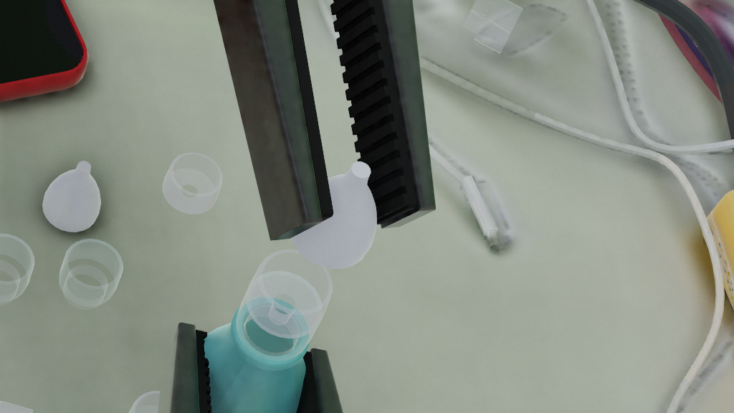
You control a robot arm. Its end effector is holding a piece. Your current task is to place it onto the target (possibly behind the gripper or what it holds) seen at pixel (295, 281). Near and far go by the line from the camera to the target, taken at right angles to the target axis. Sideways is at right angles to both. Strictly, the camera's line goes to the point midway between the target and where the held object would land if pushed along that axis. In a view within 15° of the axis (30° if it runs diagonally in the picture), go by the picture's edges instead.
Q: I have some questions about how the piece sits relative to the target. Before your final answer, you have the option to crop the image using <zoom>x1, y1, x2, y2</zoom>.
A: <zoom>140, 63, 490, 413</zoom>
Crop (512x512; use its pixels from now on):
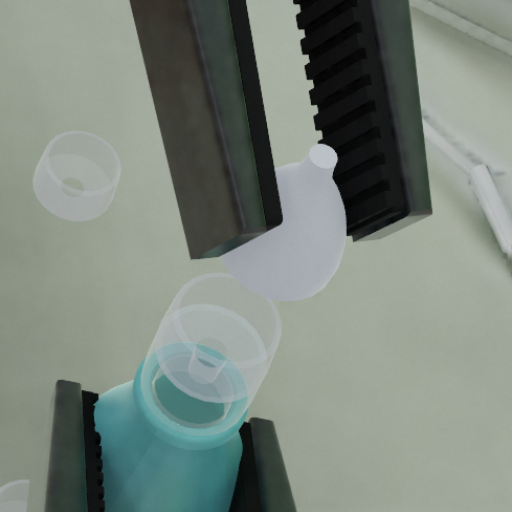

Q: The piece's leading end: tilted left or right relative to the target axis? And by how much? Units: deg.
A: 1° right

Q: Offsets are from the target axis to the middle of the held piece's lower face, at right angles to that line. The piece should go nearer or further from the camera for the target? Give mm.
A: Further, 8 mm.

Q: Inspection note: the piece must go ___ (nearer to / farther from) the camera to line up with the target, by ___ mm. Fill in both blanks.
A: Farther from, 8 mm
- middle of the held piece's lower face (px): (276, 250)
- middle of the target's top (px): (227, 318)
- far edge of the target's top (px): (248, 278)
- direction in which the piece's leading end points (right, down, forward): [-0.28, 0.56, 0.78]
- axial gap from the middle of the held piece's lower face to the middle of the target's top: 33 mm
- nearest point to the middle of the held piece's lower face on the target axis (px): (282, 211)
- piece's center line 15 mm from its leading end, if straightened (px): (303, 197)
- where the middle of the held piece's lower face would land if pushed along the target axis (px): (222, 357)
